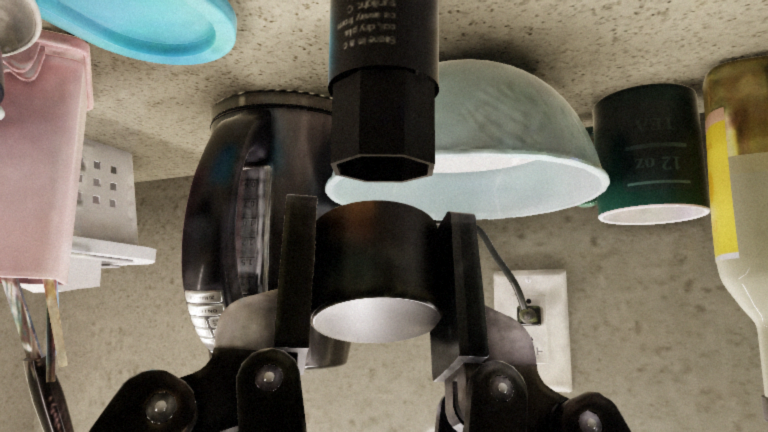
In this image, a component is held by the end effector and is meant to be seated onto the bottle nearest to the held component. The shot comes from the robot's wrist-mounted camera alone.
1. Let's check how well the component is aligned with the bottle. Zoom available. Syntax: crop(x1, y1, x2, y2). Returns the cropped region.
crop(190, 70, 490, 370)
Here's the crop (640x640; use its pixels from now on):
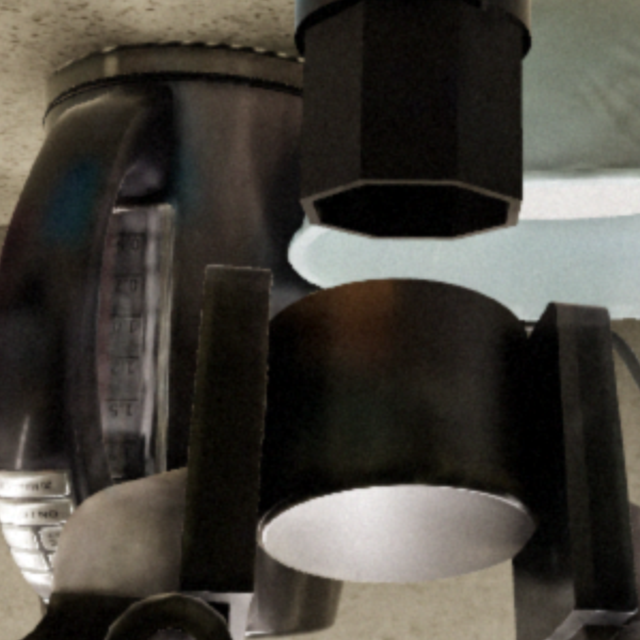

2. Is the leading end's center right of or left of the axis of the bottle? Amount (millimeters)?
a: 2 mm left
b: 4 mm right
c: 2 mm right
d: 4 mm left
a

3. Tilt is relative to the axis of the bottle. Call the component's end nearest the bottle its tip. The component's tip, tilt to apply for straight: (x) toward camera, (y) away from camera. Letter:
x

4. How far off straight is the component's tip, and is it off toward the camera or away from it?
20°, away from the camera

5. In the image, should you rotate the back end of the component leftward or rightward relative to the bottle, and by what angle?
Leftward, 2°

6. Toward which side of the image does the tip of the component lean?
Left

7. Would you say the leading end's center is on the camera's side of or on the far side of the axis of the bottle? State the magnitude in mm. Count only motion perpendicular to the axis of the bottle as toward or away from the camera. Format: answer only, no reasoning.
far side, 6 mm

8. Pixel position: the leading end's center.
(393, 349)

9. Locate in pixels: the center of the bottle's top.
(411, 213)

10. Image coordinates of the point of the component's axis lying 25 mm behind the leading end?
(396, 540)

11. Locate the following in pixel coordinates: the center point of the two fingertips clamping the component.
(396, 321)

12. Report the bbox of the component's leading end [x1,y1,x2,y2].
[258, 275, 528, 409]

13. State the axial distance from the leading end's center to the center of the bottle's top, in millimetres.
16 mm

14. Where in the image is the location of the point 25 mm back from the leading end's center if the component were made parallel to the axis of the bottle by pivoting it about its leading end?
(390, 553)

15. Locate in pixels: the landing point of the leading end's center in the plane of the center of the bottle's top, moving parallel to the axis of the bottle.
(395, 225)
